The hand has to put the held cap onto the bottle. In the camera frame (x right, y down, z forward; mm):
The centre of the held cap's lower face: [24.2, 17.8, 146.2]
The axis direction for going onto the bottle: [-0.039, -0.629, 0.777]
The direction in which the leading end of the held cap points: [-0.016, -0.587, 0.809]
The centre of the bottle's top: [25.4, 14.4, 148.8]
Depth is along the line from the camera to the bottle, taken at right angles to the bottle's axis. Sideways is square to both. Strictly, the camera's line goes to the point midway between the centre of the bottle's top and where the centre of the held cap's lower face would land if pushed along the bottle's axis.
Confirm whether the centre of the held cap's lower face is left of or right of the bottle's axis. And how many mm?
left, 2 mm

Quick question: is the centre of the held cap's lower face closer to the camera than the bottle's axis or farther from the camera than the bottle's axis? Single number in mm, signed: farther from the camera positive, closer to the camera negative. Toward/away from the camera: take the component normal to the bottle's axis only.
1

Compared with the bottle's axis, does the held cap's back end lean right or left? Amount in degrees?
0°

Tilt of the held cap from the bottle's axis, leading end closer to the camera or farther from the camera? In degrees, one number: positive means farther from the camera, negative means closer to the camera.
3
